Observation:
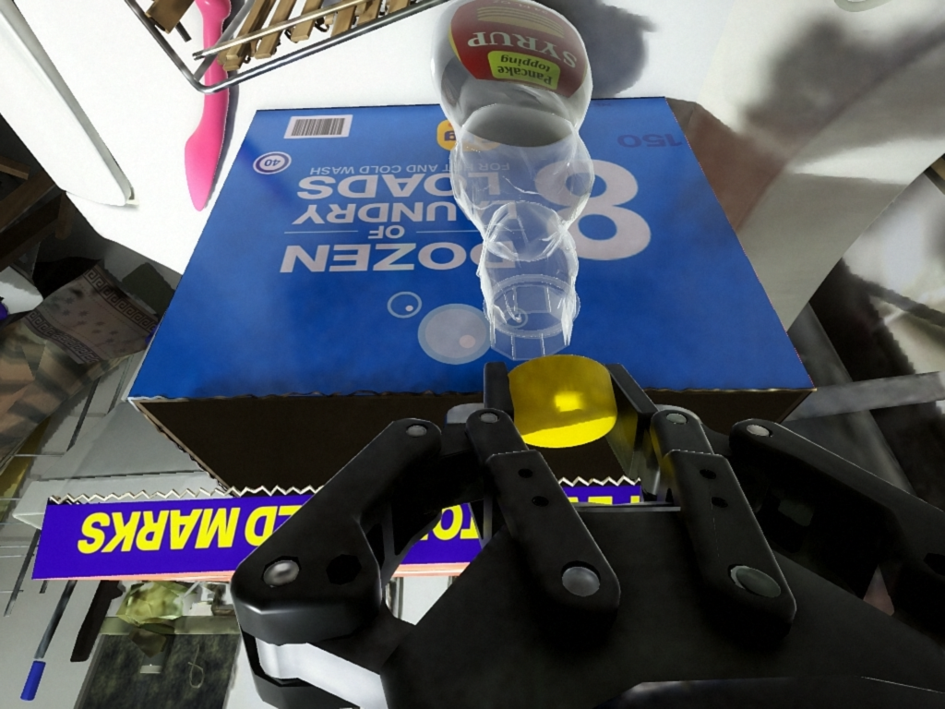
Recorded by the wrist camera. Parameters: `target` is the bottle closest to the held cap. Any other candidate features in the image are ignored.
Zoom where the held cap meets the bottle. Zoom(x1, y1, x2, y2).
zoom(430, 240, 660, 470)
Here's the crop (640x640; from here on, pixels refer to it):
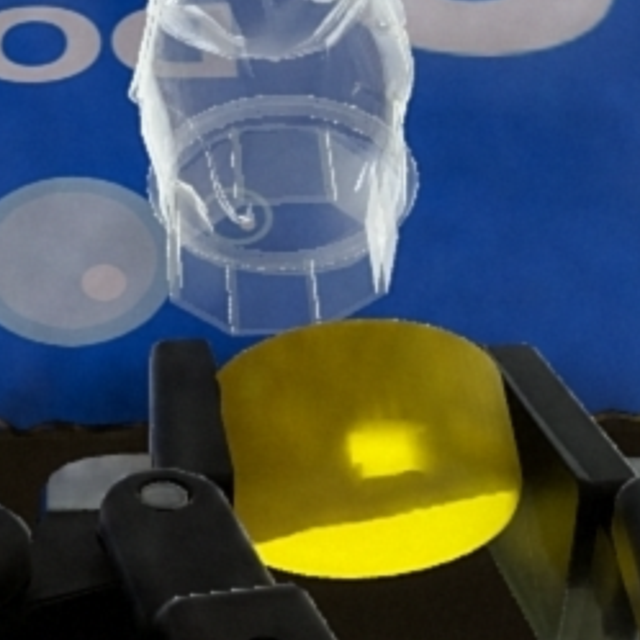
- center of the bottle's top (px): (280, 270)
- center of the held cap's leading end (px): (350, 400)
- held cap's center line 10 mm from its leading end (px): (360, 474)
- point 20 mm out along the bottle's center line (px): (293, 402)
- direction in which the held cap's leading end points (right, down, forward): [-0.02, -0.81, 0.58]
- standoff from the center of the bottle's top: 20.1 mm
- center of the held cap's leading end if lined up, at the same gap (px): (293, 403)
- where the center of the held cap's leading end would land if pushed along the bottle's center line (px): (334, 267)
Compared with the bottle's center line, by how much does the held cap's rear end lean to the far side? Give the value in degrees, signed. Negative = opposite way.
0
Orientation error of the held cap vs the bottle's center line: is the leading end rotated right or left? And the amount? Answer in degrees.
left, 1 degree
